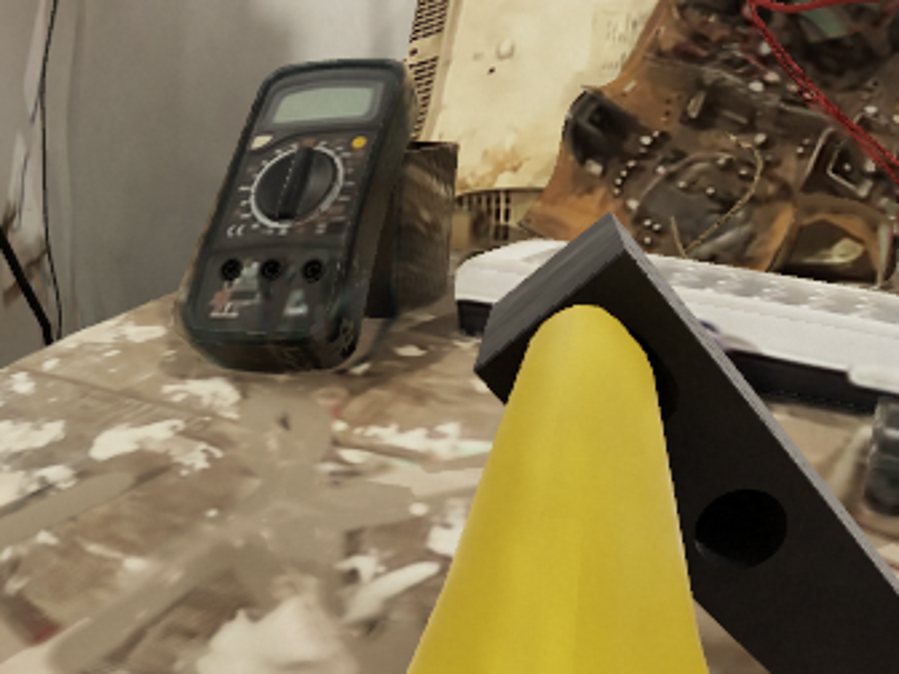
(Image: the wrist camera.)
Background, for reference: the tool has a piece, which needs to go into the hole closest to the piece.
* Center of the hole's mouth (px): (614, 387)

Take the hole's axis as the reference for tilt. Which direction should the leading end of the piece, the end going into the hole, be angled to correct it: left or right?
left
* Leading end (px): (591, 359)
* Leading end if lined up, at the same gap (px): (616, 395)
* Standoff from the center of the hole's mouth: 0.0026 m
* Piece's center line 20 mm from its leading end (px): (585, 432)
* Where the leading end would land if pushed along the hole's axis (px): (590, 352)
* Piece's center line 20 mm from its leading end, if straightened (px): (599, 428)

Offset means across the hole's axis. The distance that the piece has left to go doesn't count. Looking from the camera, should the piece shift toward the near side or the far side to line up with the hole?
Far side
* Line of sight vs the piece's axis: 21°
